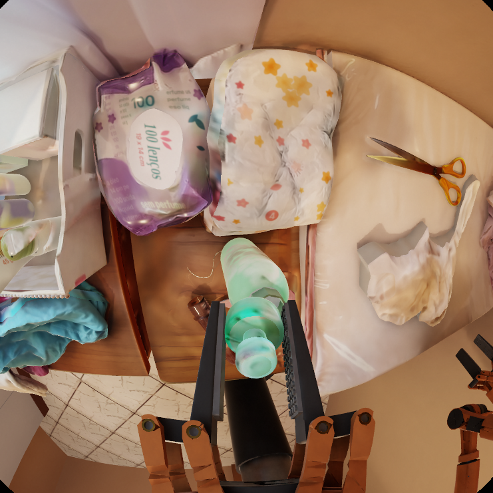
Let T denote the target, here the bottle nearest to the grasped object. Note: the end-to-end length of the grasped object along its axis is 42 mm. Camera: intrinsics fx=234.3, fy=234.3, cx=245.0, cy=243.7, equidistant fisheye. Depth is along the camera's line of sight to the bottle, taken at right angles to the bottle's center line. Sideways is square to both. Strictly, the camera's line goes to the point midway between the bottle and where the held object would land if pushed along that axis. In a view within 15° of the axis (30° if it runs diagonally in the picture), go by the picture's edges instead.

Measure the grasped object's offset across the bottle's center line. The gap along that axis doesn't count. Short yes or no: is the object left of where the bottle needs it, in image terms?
Yes

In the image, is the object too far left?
Yes

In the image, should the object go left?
No

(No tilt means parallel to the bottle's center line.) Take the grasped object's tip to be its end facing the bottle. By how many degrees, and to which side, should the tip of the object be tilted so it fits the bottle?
9° to the left

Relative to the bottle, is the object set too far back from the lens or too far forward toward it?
Too far forward toward the lens, 15 mm.

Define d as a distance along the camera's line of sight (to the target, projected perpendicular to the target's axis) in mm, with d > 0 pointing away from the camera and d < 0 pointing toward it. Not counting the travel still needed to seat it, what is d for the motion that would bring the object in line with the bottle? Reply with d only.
15

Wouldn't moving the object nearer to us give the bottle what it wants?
No
